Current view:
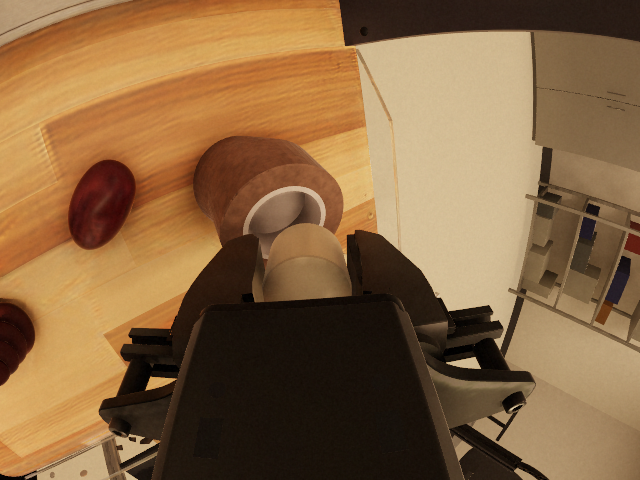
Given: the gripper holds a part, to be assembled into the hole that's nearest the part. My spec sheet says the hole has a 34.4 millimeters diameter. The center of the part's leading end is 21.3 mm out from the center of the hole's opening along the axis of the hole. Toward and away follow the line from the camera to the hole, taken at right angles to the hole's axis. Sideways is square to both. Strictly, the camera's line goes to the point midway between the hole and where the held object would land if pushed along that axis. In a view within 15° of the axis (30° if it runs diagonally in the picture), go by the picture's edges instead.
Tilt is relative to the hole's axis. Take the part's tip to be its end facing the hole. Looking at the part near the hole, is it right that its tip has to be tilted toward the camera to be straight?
Yes

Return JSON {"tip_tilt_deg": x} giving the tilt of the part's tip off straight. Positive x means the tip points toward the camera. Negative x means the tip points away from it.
{"tip_tilt_deg": -28}

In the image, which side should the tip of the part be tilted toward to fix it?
Left

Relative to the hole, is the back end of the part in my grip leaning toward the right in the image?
No

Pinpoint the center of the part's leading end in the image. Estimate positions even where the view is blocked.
(306, 257)

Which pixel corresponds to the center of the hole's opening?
(285, 225)

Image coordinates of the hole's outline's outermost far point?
(300, 247)

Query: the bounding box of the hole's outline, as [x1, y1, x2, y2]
[248, 191, 321, 255]

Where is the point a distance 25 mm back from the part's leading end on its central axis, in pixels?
(306, 289)

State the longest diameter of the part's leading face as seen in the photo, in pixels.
73 px

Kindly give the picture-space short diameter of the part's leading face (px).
66 px

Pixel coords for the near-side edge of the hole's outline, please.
(269, 198)

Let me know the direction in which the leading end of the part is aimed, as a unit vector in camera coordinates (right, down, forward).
[-0.05, -0.38, 0.93]

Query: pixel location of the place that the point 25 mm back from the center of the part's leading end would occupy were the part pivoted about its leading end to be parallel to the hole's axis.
(336, 302)

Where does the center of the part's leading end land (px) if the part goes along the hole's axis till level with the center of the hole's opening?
(286, 226)

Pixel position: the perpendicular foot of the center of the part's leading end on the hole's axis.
(305, 256)
